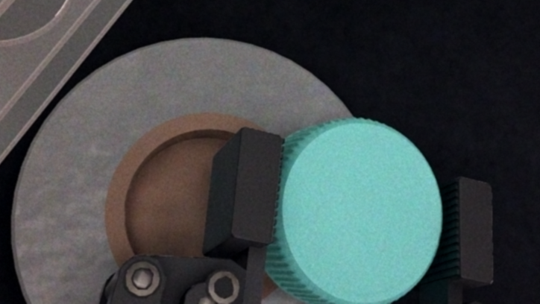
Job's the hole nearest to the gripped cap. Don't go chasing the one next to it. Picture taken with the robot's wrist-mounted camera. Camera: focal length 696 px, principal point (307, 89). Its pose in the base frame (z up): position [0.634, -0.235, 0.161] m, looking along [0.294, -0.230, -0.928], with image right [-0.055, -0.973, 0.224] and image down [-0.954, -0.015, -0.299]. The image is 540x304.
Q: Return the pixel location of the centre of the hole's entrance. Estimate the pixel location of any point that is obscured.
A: (210, 210)
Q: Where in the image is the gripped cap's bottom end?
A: (332, 213)
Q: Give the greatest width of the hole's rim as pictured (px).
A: 169 px
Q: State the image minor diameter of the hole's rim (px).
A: 166 px
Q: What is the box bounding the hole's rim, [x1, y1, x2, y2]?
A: [124, 129, 292, 297]
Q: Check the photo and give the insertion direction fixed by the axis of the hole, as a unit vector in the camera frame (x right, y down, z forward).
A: [-0.22, 0.30, 0.93]
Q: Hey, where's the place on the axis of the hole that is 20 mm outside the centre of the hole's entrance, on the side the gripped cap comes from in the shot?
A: (220, 195)
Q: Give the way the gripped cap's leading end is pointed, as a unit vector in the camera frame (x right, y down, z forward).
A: [-0.38, 0.20, 0.90]
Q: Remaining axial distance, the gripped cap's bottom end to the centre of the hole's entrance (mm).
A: Unclear when looking along the axis: roughly 9 to 25 mm. A side view would help.
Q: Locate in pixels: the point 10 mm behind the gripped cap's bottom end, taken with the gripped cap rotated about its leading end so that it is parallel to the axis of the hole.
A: (347, 206)
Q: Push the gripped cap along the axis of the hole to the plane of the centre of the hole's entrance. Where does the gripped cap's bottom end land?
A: (311, 224)
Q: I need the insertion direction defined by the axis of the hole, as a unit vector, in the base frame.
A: [0.00, 0.00, -1.00]
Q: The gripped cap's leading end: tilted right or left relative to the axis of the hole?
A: left
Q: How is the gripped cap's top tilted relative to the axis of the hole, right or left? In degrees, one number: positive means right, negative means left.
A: 9
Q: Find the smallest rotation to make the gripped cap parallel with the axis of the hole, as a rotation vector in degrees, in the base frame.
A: [-9, 6, 0]
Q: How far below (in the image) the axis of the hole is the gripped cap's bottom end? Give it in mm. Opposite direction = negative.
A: 2
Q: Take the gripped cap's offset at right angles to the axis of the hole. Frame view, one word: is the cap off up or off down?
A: down
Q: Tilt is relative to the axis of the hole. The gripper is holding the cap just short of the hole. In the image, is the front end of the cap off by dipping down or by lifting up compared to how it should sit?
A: up
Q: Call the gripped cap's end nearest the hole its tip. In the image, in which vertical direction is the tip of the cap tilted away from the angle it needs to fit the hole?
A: Up
